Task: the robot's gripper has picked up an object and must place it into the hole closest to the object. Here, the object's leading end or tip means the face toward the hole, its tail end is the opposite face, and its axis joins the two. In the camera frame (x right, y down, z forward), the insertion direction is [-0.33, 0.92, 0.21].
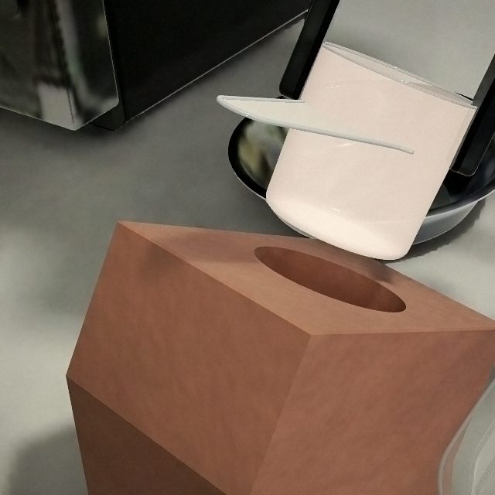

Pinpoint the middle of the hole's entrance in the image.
x=330, y=278
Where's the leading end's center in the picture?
x=333, y=229
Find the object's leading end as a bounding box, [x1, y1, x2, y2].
[264, 198, 402, 263]
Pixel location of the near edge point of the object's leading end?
x=326, y=244
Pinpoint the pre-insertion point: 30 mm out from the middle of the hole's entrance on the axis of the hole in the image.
x=366, y=181
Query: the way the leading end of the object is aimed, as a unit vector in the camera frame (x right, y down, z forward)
[-0.37, 0.90, 0.25]
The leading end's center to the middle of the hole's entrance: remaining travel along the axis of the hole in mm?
13.4 mm
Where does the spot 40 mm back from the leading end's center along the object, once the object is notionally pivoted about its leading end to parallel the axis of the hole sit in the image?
x=383, y=98
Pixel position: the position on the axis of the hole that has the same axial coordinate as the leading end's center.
x=346, y=235
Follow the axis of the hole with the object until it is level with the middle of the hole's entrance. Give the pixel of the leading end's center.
x=317, y=272
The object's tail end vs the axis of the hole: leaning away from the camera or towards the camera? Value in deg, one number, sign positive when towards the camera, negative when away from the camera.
+2
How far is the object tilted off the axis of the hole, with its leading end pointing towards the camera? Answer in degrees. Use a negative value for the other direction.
-2
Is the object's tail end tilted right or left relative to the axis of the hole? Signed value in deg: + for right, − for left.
+2
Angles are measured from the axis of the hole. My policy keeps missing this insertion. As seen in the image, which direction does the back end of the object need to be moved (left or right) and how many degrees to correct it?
Left, 2 degrees
